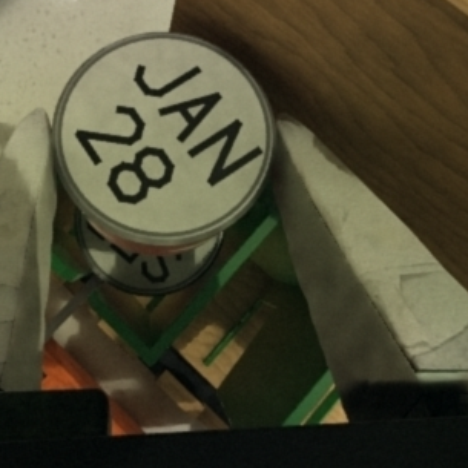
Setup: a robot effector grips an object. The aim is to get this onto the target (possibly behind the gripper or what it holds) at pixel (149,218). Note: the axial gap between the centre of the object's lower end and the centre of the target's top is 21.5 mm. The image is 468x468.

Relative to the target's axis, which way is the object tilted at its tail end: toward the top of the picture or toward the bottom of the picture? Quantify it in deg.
up, 5°

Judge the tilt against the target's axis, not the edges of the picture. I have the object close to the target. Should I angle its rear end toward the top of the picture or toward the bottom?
Bottom

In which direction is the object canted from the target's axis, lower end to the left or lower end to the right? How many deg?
left, 1°

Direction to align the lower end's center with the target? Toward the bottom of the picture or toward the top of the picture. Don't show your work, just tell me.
down

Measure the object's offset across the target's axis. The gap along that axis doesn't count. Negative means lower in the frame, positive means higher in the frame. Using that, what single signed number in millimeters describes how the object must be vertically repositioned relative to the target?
-14.2 mm

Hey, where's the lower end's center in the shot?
(158, 168)

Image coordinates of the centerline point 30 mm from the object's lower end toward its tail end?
(162, 138)

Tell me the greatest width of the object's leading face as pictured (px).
174 px

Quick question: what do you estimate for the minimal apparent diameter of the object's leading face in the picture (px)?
167 px

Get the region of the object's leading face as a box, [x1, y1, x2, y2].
[71, 88, 244, 255]

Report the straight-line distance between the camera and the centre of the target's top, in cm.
16.7 cm

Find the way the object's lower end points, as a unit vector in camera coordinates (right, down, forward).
[0.01, 0.26, 0.97]

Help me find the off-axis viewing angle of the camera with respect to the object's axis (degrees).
15°

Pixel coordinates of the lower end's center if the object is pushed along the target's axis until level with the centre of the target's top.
(157, 177)
